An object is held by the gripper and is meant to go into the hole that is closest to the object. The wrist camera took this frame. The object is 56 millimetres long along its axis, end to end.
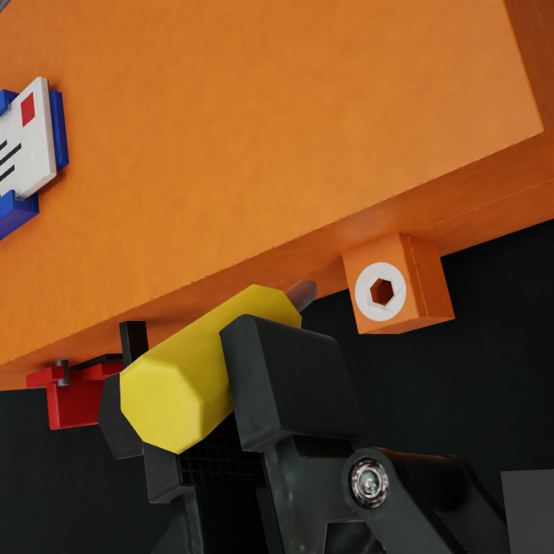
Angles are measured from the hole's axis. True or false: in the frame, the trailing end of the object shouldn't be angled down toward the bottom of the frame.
True

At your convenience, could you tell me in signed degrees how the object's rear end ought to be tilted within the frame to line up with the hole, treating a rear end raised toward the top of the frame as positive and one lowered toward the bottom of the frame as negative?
+19°

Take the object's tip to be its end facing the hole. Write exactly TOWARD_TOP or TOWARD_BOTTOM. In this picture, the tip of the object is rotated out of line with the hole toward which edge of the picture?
TOWARD_TOP

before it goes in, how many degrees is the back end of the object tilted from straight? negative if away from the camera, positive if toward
+16°

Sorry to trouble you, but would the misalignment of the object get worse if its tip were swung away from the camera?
Yes

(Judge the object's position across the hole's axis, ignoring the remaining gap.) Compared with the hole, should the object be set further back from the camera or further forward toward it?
Further back

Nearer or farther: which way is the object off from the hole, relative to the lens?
Nearer
